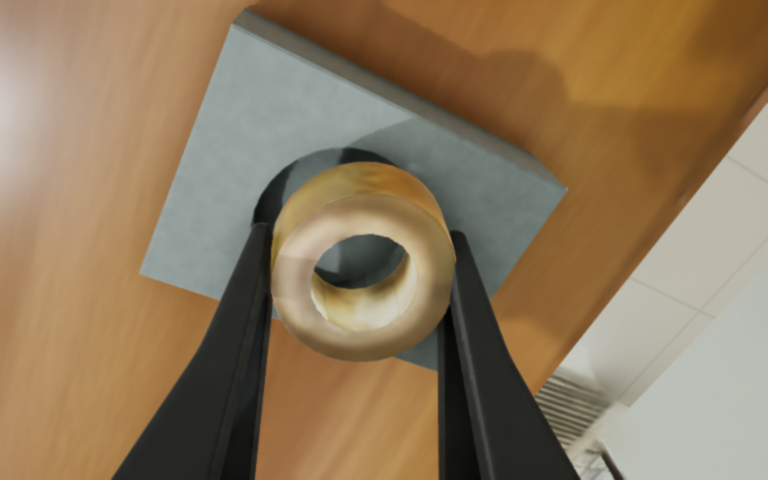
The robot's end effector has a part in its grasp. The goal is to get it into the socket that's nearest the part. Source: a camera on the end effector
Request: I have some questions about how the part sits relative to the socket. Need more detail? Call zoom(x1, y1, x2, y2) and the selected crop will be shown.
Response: zoom(190, 80, 560, 450)
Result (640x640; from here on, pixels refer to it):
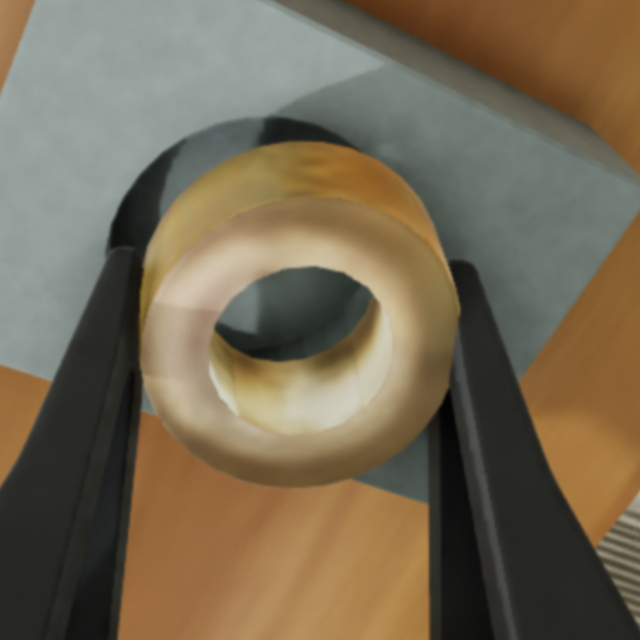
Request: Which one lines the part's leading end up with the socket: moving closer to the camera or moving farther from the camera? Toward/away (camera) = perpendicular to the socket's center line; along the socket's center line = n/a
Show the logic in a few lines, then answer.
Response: Leading end at (288, 287), socket at (251, 261)
Gap along the axis ≈ 13.9 mm
Pushed straight in, it lands at (282, 244)
Its miss has a component of 12.9 px closer to the camera
Scale that way ≈ 5.57 px/mm
Offset = 12.9 / 5.57 = 2.3 mm
Final answer: Farther
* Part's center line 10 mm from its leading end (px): (288, 324)
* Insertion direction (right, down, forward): [-0.12, -0.48, 0.87]
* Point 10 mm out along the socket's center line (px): (254, 292)
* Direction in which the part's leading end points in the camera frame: [-0.04, -0.49, 0.87]
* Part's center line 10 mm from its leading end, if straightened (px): (293, 324)
